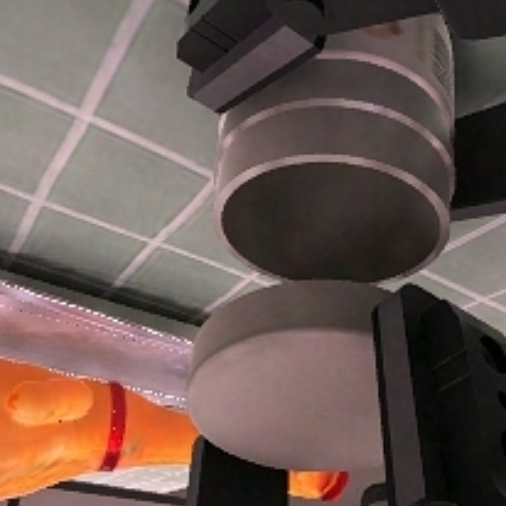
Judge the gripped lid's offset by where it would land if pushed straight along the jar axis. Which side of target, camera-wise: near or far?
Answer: Far.

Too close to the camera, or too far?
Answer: Too far.

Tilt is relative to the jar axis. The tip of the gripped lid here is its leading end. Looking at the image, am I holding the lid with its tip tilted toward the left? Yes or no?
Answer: Yes

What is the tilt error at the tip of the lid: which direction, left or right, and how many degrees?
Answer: Left, 3°

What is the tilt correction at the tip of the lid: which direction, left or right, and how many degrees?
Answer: Right, 3°

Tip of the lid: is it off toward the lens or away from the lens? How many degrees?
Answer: Away from the lens, 14°

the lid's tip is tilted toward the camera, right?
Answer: no
